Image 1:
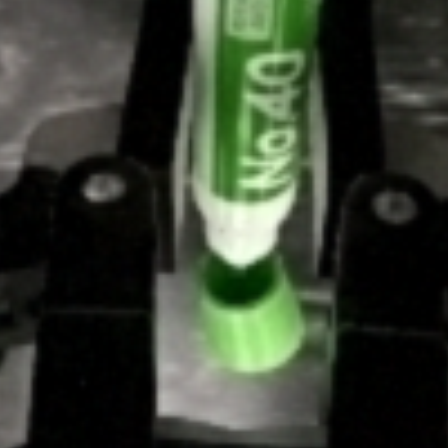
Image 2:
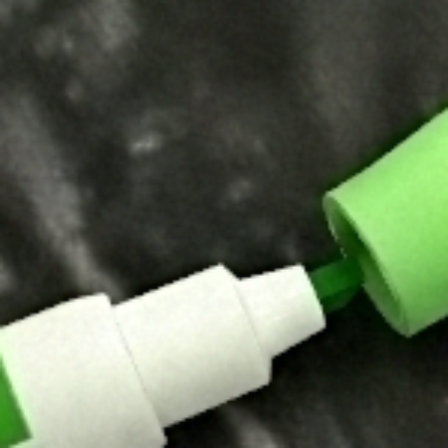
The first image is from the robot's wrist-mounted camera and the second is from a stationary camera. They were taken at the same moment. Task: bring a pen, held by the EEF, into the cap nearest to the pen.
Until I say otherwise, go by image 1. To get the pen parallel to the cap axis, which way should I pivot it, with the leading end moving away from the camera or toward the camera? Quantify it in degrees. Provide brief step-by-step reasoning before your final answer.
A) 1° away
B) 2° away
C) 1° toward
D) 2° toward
Leading end at (238, 269)
50 mm back along its center line: (249, 104)
If it were straight, that would be at (198, 103)
The difference has a component of 10.2 px toward the camera
At about 5.34 px/mm, that's 10.2 / 5.34 = 1.9 mm
Its rear end leans asin(1.9 / 50) = 2° that way, so its leading end points away from the camera
=> D

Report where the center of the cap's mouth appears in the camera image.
(239, 273)

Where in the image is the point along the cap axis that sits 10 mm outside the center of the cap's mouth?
(232, 245)

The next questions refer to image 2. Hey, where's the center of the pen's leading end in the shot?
(361, 272)

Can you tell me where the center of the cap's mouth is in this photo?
(365, 266)

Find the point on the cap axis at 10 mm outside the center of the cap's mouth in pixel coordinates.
(274, 320)

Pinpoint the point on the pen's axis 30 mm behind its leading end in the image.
(66, 392)

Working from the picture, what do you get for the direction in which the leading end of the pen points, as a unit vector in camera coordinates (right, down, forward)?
[0.92, -0.38, 0.06]

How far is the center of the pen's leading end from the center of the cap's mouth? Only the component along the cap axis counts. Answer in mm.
0.5 mm

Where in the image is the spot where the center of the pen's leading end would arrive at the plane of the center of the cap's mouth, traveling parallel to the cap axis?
(365, 269)

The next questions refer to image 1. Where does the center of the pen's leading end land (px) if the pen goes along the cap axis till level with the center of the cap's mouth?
(239, 270)

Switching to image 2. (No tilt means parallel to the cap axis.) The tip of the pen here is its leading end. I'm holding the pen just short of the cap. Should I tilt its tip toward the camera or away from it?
Away from the camera.

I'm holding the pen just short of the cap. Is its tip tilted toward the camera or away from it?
Toward the camera.
